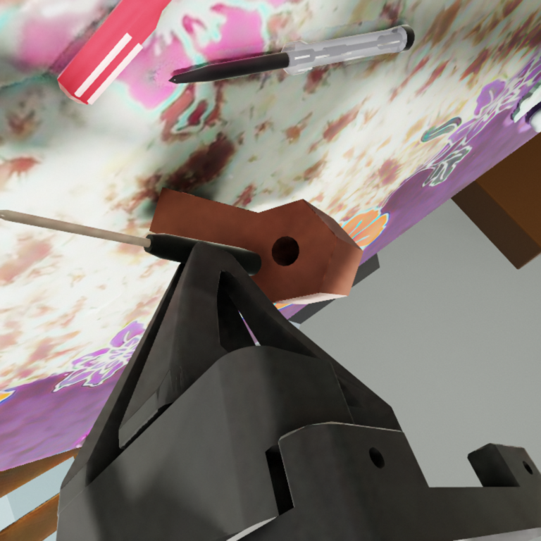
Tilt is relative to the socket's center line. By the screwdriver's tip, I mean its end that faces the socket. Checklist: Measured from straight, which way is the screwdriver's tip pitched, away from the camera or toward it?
The tip is pitched 17° toward the camera.
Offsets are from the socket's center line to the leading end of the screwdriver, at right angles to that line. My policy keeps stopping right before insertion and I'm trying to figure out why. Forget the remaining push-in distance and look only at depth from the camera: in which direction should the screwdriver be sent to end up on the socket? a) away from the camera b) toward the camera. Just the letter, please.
b
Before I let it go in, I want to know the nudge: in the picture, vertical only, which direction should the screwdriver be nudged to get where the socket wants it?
Up
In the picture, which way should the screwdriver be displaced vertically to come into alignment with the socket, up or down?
Up
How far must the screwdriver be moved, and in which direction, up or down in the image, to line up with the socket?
8.5 mm up
